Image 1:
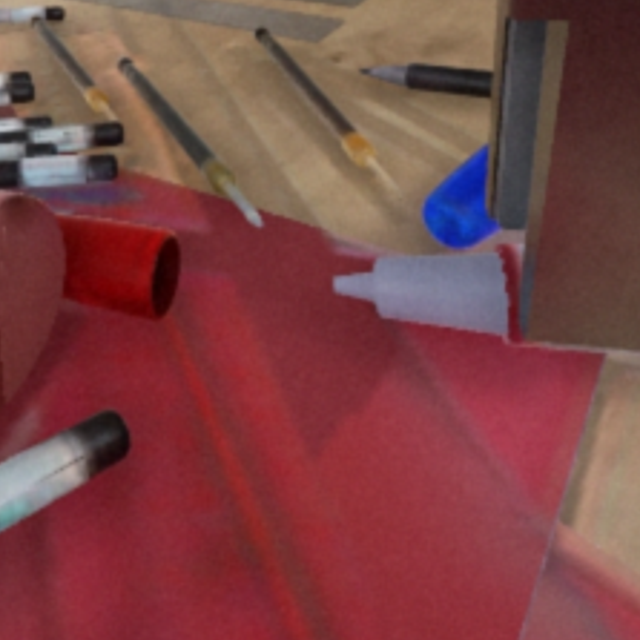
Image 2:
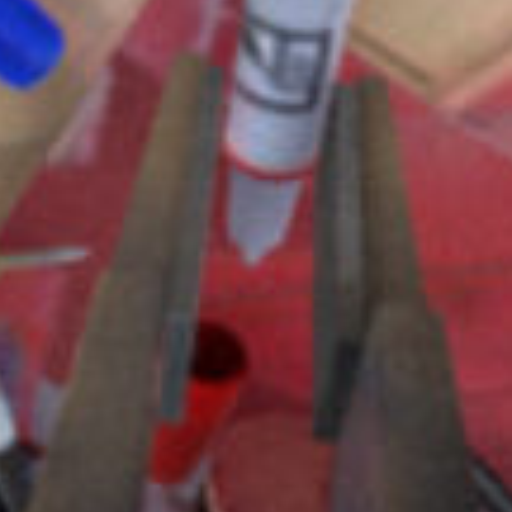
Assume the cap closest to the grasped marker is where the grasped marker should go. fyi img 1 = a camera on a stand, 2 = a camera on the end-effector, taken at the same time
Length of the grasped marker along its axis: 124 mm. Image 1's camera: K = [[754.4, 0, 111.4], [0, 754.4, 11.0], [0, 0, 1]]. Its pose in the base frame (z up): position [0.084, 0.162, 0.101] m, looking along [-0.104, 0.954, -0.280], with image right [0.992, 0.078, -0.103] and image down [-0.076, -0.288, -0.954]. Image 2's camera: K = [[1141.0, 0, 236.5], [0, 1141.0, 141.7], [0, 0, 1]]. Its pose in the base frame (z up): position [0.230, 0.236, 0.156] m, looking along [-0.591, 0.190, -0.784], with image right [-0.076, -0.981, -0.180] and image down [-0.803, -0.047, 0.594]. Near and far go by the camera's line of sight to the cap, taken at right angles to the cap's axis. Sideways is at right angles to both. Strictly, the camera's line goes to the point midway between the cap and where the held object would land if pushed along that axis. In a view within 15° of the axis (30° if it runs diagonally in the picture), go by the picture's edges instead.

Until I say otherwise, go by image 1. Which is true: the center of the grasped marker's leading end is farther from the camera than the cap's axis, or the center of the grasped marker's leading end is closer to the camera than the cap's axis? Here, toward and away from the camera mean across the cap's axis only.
Closer
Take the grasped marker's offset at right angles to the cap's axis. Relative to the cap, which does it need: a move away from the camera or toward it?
away
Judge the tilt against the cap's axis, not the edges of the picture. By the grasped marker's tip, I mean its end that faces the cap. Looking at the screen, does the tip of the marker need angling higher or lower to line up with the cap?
Higher
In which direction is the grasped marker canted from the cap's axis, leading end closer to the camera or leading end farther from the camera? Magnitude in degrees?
Closer, 4 deg
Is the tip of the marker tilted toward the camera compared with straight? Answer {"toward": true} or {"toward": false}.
{"toward": true}
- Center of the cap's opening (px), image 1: [166, 275]
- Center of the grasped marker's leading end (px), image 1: [334, 284]
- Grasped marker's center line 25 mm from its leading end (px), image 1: [505, 294]
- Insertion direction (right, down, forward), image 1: [-0.90, -0.05, 0.43]
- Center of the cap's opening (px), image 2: [208, 352]
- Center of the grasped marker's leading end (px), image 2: [250, 260]
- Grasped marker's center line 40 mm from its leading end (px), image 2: [288, 68]
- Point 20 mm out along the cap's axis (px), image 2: [238, 278]
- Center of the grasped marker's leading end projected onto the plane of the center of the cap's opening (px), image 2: [203, 373]
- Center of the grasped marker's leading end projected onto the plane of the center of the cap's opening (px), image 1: [164, 251]
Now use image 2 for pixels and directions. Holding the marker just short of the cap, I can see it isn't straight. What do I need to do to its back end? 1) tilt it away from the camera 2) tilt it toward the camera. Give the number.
1
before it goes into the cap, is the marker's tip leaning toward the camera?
no
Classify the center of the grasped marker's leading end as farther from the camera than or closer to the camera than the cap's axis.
Closer
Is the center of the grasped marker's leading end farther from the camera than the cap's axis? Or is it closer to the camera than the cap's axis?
Closer
